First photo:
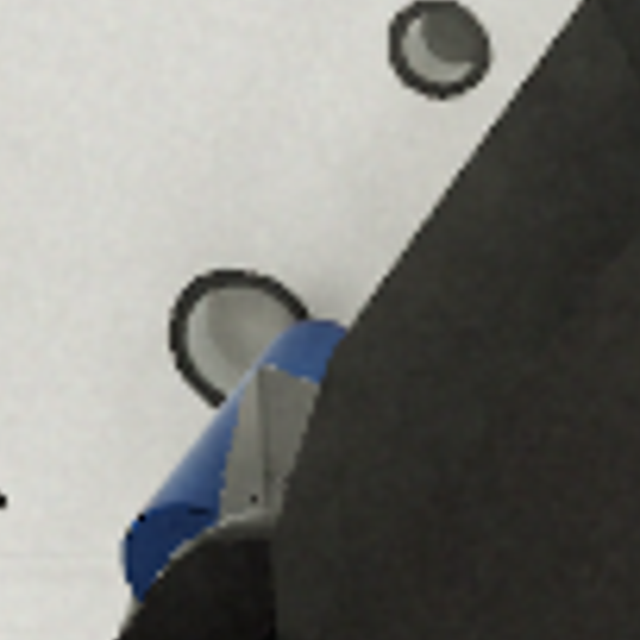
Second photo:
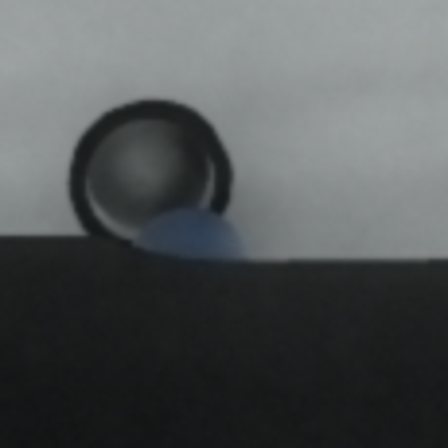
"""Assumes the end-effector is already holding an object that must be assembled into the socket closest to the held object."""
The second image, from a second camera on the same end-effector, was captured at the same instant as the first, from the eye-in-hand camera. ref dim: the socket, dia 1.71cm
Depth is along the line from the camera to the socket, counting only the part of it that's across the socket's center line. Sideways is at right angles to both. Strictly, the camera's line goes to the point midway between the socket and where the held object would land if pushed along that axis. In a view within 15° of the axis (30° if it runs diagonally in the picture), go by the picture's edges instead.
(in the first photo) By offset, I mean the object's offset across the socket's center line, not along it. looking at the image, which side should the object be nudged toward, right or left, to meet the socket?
left
